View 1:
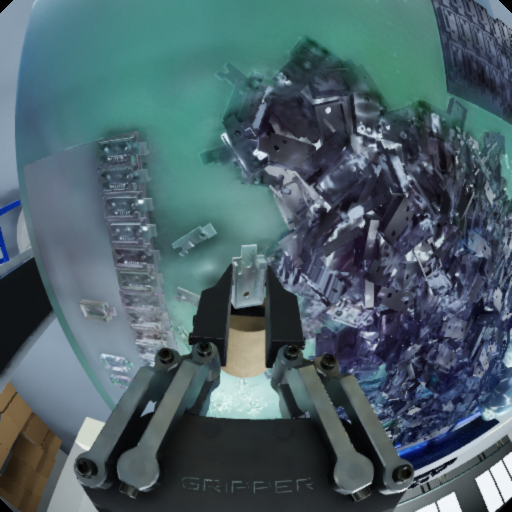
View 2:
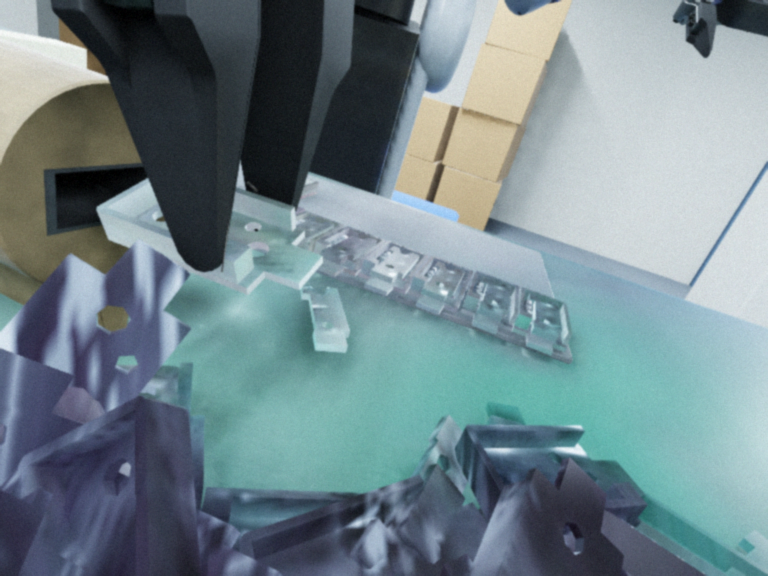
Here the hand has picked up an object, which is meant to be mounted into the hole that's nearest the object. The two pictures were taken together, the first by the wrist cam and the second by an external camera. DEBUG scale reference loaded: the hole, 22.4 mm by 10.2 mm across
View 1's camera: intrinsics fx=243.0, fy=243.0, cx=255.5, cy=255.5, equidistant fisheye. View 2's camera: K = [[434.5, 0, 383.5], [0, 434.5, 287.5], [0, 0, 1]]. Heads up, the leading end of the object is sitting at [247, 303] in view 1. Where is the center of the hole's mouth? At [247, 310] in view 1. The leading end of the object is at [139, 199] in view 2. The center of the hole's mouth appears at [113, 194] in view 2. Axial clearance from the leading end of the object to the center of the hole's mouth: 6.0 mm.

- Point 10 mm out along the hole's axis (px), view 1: [248, 297]
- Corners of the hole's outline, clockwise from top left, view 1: [230, 304], [264, 307], [265, 316], [228, 314]
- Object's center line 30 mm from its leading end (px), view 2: [272, 248]
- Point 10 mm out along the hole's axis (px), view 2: [153, 211]
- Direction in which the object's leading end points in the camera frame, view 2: [-0.92, -0.33, 0.22]
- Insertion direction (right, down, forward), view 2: [-0.90, -0.38, 0.22]
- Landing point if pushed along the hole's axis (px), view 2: [116, 189]
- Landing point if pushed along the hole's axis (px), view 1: [246, 311]

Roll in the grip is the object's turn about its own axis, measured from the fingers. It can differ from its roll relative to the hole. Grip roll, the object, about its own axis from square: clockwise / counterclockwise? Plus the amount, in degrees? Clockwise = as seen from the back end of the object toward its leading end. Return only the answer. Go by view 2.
Counterclockwise, 20 deg

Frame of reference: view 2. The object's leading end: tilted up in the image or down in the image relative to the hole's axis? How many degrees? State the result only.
Down, 3 deg

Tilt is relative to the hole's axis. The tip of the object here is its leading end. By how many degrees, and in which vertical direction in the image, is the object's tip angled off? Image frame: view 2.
3° down

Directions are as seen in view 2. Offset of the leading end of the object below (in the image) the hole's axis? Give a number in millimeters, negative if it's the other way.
-1.0

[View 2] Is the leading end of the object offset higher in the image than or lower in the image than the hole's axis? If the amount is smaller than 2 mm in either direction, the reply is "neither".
neither

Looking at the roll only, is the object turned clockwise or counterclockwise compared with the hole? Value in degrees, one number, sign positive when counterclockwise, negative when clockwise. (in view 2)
20

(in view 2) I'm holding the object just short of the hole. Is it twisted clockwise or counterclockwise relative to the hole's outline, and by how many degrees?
Counterclockwise, 20 degrees.
